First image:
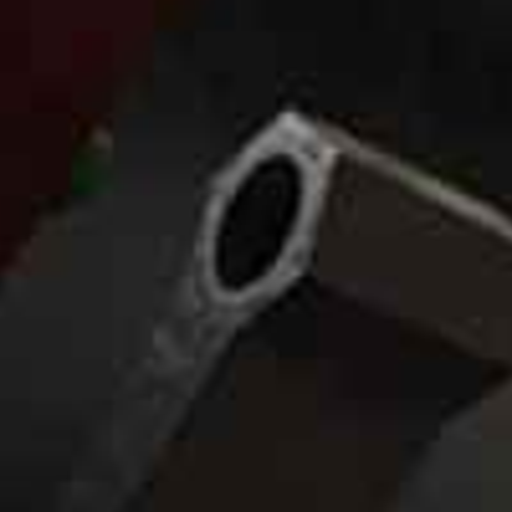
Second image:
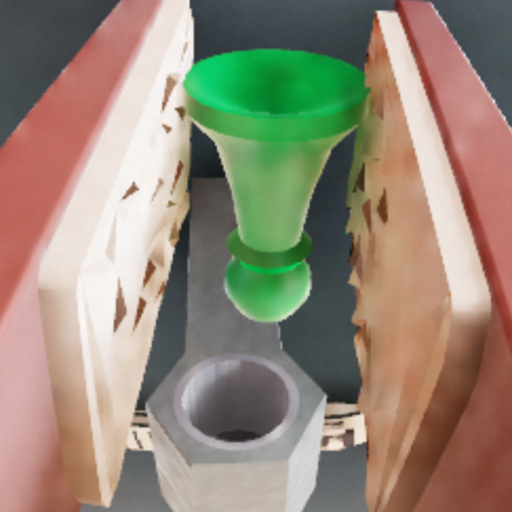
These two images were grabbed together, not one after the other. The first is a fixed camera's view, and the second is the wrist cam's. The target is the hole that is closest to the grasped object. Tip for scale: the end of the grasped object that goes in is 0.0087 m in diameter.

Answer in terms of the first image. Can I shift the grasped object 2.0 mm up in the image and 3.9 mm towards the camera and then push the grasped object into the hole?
No. Tilt the grasped object's back end 7 degrees up in the image and 4 degrees towards the camera, pivoting on its leading end. Then make that move, and guide it straight in.
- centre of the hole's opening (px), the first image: (256, 222)
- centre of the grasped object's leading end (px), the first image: (104, 178)
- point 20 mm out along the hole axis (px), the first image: (50, 126)
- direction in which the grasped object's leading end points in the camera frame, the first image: [0.88, 0.24, 0.41]
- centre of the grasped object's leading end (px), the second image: (266, 310)
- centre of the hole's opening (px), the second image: (236, 399)
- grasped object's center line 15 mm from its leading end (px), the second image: (272, 189)
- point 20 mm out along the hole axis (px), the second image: (233, 278)
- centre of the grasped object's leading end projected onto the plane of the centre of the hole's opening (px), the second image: (264, 379)
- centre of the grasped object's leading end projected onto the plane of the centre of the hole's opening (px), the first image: (225, 234)

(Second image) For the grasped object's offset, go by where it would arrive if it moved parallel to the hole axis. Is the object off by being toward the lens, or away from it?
Away from the lens, 2.9 mm.

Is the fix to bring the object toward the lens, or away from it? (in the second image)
Toward the lens, 2.9 mm.
